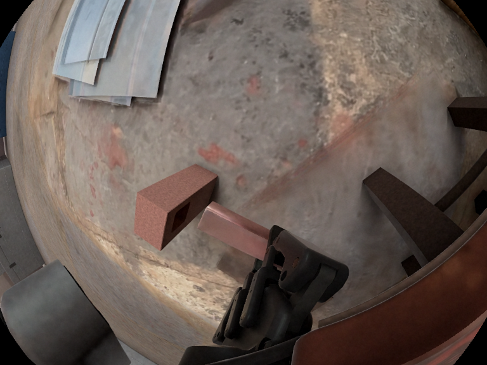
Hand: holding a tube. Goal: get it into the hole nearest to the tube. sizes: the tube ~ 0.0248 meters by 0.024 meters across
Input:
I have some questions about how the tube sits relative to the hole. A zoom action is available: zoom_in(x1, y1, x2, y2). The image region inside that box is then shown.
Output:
zoom_in(150, 150, 280, 280)
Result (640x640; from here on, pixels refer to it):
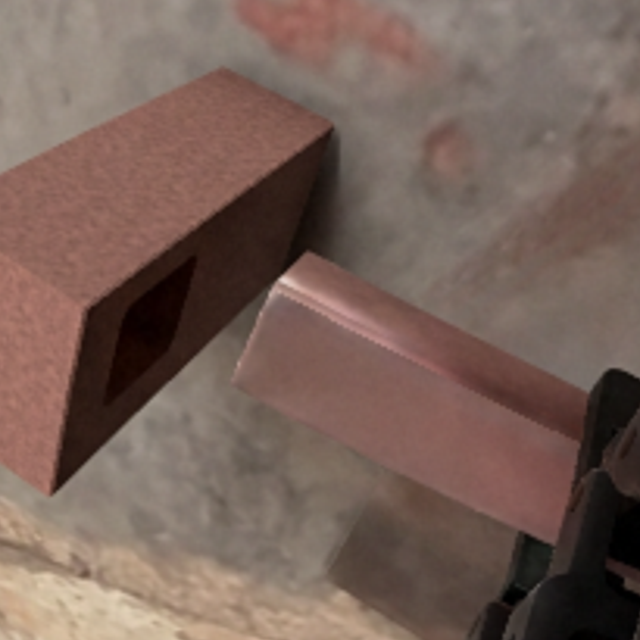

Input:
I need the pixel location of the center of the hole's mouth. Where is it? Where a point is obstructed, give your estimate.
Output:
[150, 330]

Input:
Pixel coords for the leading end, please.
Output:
[269, 316]

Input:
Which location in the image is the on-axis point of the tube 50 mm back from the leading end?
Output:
[499, 433]

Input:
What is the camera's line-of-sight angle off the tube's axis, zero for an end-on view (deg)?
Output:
82.5 deg

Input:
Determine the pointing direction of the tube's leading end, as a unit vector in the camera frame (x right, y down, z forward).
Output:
[-0.89, -0.45, 0.03]

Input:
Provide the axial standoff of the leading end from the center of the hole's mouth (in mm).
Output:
19 mm

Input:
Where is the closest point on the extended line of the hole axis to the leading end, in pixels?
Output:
[232, 378]

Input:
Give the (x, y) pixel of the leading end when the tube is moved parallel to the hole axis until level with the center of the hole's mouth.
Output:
[187, 269]

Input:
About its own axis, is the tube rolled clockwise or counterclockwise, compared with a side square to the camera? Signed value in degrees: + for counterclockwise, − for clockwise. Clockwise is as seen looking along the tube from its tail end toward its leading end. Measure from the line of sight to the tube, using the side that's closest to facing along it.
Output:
26.9

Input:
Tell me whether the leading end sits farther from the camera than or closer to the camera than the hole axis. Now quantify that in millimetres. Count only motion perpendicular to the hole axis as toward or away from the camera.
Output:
Farther, 2 mm

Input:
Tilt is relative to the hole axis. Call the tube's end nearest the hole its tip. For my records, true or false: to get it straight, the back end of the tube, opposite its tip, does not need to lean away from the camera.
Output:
True

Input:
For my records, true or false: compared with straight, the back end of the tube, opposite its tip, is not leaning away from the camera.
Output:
False

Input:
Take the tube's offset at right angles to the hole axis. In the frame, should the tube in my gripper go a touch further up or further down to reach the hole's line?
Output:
down

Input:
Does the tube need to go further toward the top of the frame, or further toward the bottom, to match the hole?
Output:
Further toward the bottom

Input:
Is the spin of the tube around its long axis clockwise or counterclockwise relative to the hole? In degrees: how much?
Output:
Clockwise, 10.2 deg

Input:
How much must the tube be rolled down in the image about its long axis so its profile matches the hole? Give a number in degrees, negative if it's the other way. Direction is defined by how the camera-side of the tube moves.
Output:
10.2

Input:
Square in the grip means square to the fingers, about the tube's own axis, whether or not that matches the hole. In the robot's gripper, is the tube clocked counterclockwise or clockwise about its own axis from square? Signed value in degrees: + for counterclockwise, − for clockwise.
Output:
-10.5
